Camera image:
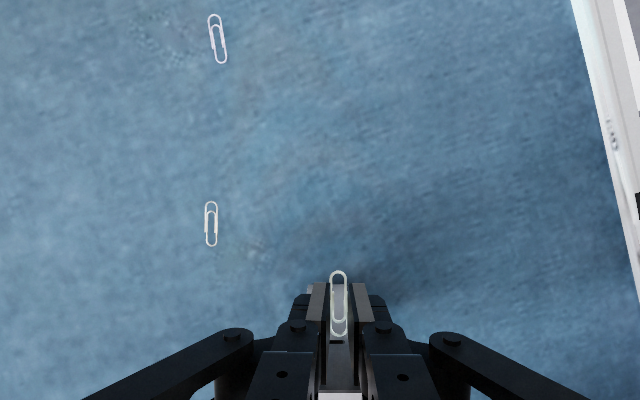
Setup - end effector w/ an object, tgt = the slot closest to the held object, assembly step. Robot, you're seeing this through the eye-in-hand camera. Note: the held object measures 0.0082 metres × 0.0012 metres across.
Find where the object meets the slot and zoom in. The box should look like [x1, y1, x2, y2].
[280, 250, 400, 370]
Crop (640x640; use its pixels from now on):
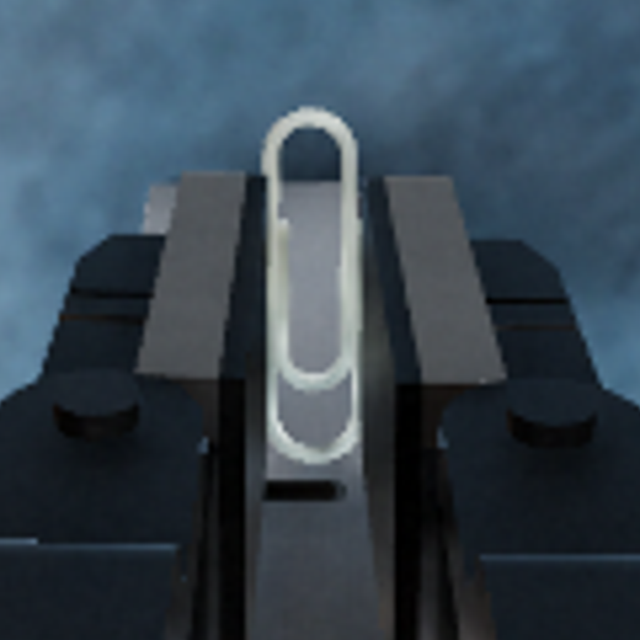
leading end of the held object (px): (314, 461)
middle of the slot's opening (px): (272, 491)
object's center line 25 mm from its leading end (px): (316, 154)
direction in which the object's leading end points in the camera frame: [0.00, 0.99, 0.11]
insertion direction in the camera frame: [0.01, 1.00, 0.09]
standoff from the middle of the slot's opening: 2.4 mm
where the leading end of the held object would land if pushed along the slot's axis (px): (315, 490)
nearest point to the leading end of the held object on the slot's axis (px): (272, 461)
